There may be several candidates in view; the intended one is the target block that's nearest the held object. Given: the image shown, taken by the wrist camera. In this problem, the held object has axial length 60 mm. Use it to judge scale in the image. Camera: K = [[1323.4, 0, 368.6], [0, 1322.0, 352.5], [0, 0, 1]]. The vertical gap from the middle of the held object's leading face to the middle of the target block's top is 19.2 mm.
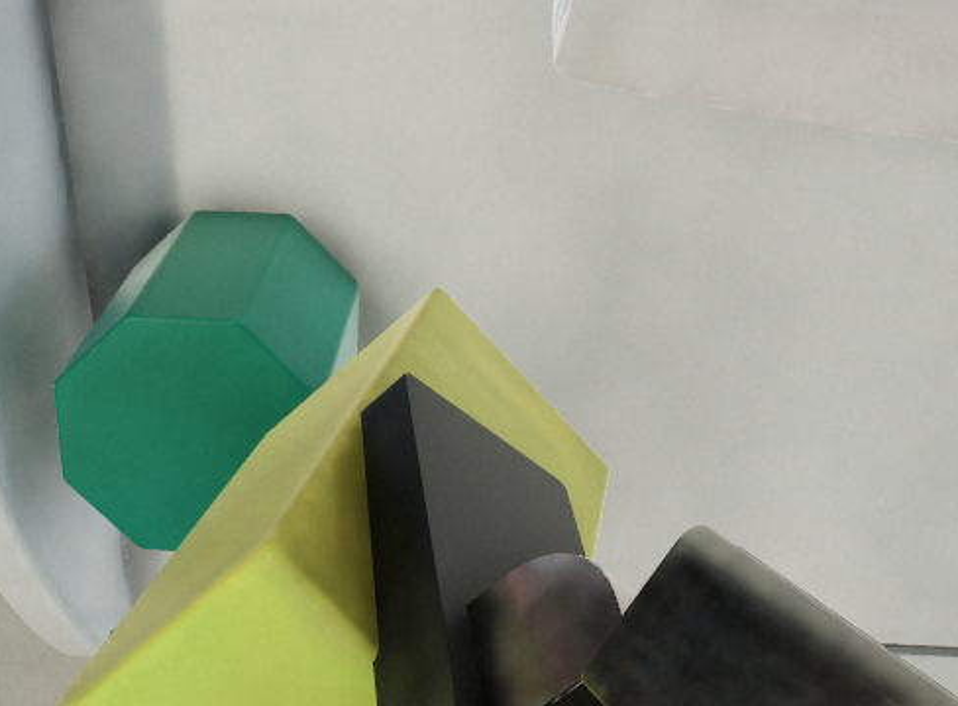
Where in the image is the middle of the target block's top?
[190, 443]
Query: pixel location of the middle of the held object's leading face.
[433, 451]
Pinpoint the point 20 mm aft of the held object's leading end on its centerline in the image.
[394, 532]
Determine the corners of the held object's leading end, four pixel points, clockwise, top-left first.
[263, 435], [439, 281], [614, 468], [427, 605]
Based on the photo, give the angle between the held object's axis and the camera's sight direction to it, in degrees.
27
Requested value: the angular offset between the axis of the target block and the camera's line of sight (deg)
34
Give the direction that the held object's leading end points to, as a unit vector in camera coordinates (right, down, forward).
[0.24, -0.35, 0.91]
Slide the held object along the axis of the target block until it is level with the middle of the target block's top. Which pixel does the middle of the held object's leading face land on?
[444, 374]
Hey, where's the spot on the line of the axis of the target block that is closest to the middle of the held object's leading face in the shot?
[153, 523]
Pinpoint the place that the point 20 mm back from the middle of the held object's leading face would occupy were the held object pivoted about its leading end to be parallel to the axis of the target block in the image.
[418, 552]
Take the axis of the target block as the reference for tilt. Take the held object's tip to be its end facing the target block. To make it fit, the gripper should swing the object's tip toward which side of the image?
Left
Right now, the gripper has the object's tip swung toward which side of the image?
Right
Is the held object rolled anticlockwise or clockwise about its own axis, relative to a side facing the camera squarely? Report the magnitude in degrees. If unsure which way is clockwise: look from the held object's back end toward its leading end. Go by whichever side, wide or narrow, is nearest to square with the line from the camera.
23 degrees clockwise
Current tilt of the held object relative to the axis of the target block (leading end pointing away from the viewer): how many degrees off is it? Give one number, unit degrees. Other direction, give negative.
4
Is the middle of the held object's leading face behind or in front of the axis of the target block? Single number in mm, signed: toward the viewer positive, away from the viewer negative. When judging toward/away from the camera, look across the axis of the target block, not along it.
22.1
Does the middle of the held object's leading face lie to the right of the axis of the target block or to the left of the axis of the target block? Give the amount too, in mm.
29.3 mm right
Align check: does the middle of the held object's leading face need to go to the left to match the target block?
Yes
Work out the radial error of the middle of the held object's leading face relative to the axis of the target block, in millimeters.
36.7
